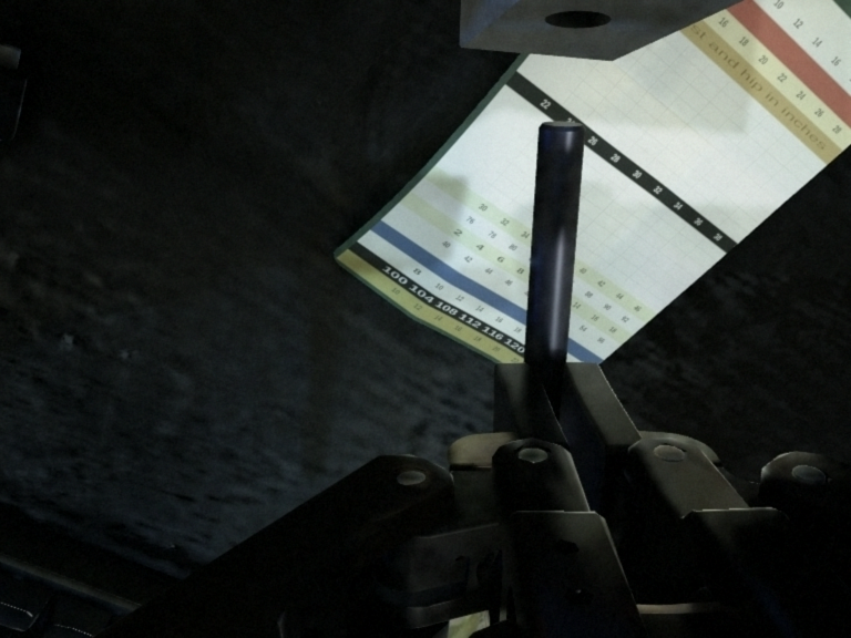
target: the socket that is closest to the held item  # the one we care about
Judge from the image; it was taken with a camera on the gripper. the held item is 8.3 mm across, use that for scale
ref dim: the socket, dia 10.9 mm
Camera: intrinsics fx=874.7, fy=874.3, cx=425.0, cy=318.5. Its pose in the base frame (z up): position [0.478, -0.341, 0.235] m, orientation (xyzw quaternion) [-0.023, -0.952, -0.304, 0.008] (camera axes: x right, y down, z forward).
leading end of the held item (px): (562, 123)
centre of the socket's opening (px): (577, 19)
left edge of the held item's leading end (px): (538, 122)
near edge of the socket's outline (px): (578, 10)
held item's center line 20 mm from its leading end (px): (554, 233)
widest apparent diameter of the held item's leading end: 47 px
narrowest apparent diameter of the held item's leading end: 6 px
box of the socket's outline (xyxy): [544, 10, 611, 28]
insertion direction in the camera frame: [0.04, -1.00, -0.08]
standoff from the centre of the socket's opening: 15.8 mm
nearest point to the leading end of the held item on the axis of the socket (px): (572, 116)
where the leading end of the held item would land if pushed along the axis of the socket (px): (566, 32)
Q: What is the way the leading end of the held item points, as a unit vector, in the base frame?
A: [-0.07, -0.96, -0.27]
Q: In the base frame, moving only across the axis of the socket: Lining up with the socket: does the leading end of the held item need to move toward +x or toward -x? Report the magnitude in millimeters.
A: 0.4 mm -x
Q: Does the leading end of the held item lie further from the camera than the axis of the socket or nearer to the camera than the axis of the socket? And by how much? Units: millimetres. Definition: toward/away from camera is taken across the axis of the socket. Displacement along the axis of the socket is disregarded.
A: 8.5 mm further
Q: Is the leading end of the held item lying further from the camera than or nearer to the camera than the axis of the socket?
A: further
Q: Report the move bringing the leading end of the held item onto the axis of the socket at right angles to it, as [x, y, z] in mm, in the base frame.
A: [-0.4, -4.4, 7.5]
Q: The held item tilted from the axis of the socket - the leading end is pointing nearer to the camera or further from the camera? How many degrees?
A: 15.2° nearer
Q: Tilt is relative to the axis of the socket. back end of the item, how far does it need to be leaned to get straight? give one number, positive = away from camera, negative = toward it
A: -15.2°
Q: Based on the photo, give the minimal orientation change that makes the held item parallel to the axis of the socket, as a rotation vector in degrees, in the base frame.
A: [15, -1, -1]
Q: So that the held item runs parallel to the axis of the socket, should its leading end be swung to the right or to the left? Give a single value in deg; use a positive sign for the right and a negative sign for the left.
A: -1.4
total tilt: 15.3°
